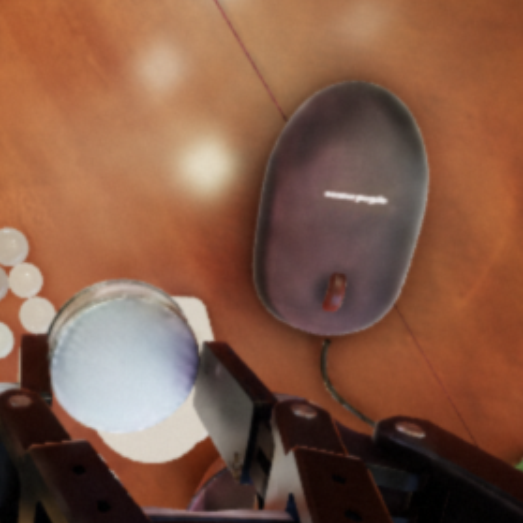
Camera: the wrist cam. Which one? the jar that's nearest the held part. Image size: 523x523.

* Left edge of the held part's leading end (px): (43, 338)
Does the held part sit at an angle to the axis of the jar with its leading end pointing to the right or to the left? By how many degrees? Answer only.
Left, 18°
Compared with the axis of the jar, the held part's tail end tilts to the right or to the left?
Right
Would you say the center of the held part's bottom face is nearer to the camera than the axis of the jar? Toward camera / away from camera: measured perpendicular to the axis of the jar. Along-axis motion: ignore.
Yes
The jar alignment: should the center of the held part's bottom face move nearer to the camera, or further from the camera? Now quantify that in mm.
Further, 18.6 mm
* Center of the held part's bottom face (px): (117, 349)
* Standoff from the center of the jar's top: 13.6 mm
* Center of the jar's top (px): (147, 405)
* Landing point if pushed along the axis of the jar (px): (121, 339)
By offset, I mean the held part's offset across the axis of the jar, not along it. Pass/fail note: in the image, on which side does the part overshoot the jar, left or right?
Left
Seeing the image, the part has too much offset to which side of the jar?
The left
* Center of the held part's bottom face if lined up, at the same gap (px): (145, 420)
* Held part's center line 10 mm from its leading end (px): (123, 365)
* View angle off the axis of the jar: 19°
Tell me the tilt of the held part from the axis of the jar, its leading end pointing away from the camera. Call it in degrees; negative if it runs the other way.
-8
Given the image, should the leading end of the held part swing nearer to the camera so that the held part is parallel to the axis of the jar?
No
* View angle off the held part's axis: 27°
